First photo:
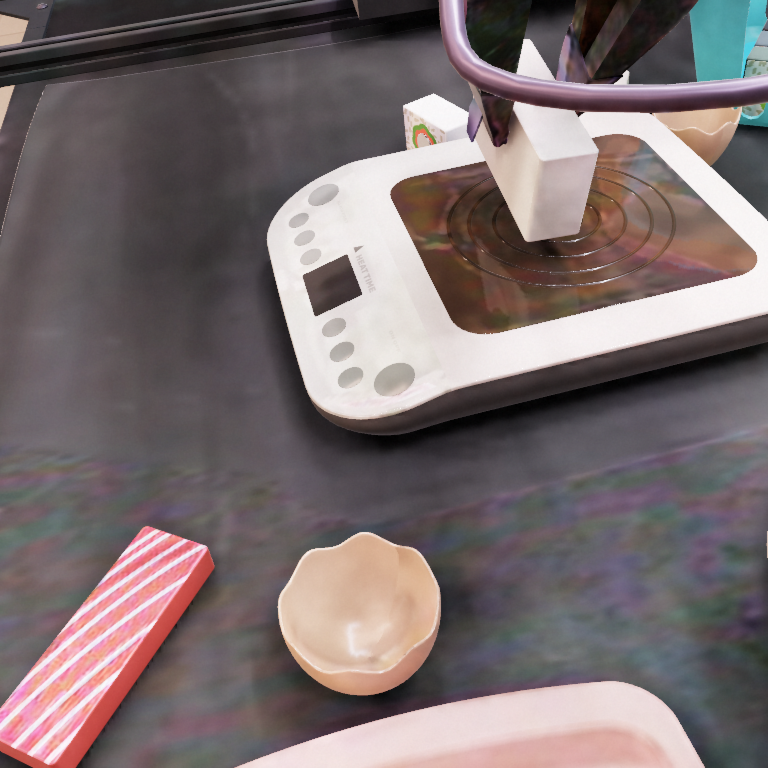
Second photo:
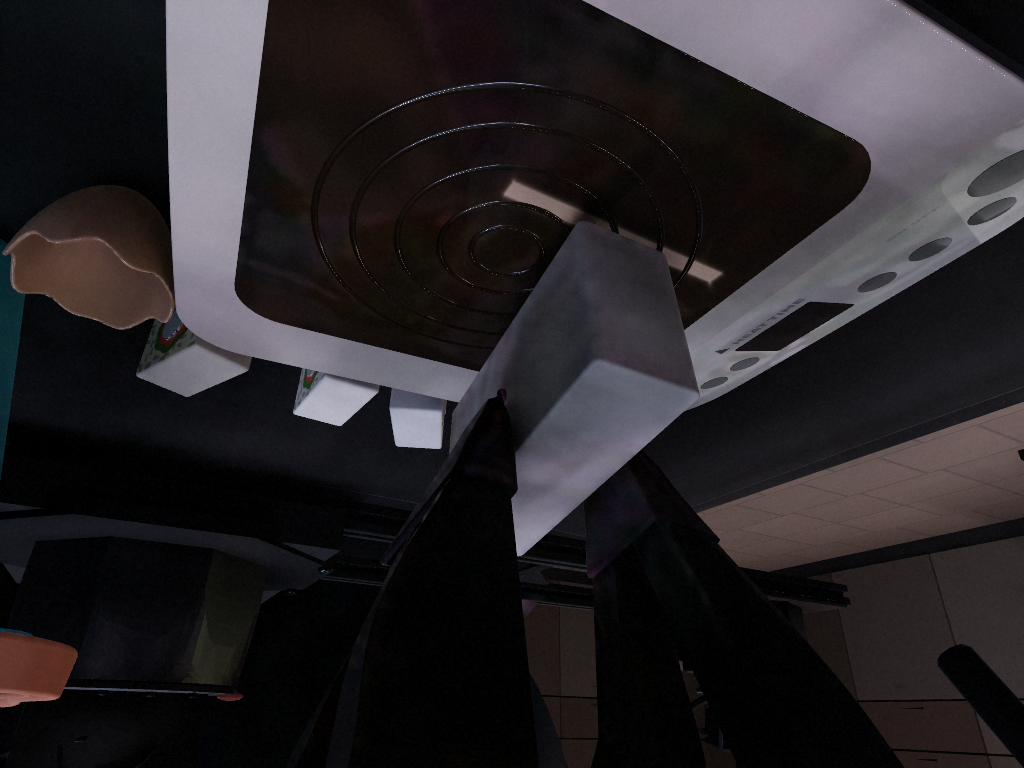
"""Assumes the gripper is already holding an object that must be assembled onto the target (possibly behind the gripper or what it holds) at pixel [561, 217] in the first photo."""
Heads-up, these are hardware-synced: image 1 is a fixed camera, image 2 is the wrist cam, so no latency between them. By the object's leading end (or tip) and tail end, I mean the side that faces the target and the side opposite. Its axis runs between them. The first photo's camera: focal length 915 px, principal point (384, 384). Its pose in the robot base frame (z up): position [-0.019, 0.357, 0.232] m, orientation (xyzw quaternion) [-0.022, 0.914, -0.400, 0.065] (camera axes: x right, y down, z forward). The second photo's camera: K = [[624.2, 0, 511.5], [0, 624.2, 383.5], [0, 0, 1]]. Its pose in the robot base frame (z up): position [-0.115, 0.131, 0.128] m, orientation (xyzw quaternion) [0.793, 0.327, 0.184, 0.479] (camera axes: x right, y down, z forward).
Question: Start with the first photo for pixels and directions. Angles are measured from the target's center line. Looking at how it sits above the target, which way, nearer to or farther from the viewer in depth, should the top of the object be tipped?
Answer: Away from the viewer

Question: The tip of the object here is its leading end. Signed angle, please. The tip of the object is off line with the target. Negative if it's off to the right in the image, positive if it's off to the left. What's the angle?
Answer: 7.8°

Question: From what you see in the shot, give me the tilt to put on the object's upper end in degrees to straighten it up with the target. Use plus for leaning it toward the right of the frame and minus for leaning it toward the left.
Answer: -7.8°
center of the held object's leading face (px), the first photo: (521, 178)
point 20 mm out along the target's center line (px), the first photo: (562, 171)
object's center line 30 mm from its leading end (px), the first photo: (532, 111)
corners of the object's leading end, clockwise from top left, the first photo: (468, 127), (517, 120), (580, 234), (525, 243)
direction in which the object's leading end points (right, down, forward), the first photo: [-0.01, 0.61, 0.79]
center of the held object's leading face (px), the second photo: (544, 344)
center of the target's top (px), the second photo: (499, 254)
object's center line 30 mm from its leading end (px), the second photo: (549, 452)
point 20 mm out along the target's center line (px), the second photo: (497, 326)
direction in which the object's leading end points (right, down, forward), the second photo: [0.00, -0.77, 0.64]
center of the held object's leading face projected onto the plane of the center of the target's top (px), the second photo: (544, 283)
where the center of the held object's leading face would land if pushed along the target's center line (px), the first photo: (521, 217)

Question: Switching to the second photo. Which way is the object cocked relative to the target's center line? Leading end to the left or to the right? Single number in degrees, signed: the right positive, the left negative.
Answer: -1.1
